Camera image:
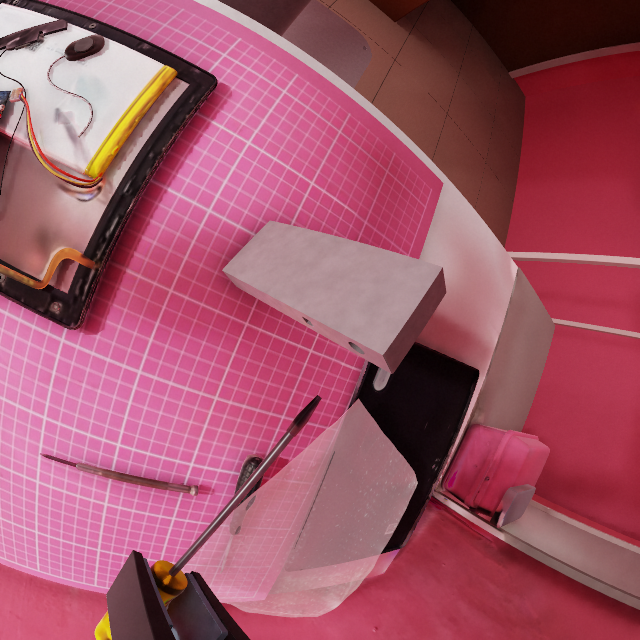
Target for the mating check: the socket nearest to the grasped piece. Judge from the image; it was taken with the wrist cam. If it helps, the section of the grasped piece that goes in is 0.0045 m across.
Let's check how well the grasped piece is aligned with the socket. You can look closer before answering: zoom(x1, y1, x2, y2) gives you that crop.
zoom(240, 290, 400, 450)
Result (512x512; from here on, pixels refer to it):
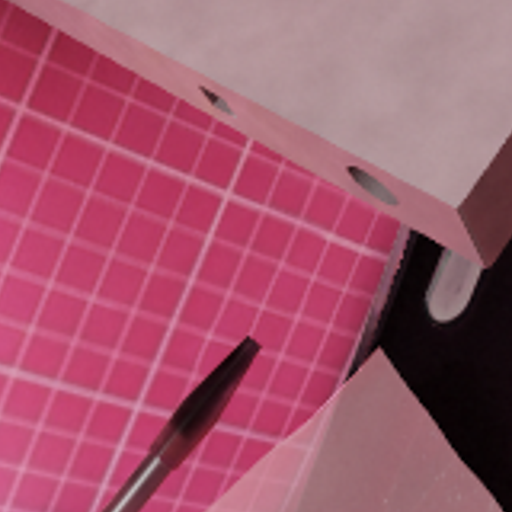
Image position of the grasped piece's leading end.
x=254, y=340
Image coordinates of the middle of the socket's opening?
x=372, y=186
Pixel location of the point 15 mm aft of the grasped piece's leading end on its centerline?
x=171, y=447
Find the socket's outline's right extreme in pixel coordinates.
x=398, y=205
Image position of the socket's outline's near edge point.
x=377, y=180
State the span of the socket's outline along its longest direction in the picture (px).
63
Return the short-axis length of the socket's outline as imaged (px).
15
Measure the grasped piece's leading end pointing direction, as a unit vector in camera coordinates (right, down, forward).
[0.60, -0.76, 0.23]
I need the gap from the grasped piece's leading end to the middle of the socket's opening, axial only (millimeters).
22.7
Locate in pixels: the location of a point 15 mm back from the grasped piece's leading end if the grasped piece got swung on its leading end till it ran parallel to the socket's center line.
x=170, y=447
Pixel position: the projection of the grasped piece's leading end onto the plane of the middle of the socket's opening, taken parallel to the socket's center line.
x=376, y=182
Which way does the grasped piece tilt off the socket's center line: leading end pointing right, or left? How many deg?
1 degree left
